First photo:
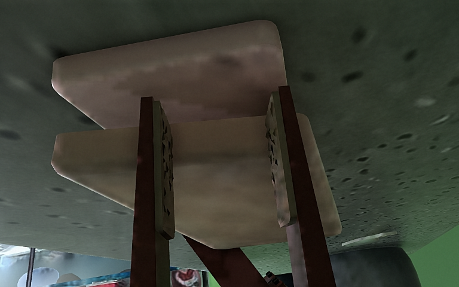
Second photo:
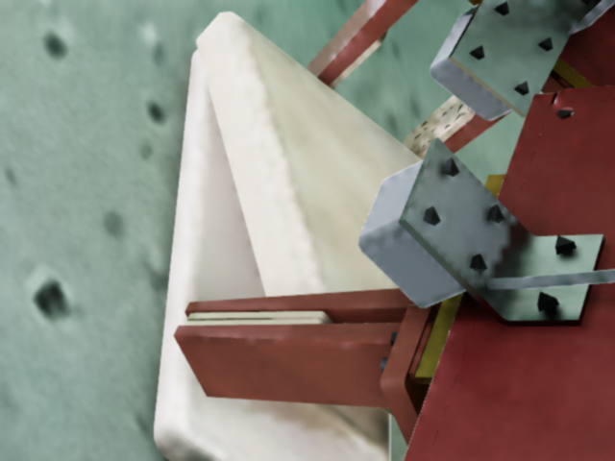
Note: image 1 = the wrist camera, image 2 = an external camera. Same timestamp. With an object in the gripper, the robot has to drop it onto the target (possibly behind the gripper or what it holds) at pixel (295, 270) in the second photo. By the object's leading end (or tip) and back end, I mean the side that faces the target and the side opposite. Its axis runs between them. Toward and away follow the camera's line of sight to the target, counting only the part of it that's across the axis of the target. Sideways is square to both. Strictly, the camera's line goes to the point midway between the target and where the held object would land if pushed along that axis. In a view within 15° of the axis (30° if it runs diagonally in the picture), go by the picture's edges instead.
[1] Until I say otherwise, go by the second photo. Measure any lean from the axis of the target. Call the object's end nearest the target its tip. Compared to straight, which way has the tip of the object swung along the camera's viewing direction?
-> Toward the camera

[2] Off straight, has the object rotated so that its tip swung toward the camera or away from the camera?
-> Toward the camera

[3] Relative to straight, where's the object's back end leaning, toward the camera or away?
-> It's leaning away from the camera.

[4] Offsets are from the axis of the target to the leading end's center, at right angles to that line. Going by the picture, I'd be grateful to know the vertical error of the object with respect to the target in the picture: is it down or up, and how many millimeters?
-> Down, 3.8 mm

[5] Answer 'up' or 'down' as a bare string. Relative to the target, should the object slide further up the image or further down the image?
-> up

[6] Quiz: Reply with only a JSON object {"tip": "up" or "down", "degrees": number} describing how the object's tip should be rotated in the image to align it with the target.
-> {"tip": "up", "degrees": 4}

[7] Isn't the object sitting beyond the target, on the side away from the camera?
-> Yes

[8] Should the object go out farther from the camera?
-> No

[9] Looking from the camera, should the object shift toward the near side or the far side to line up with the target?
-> Near side
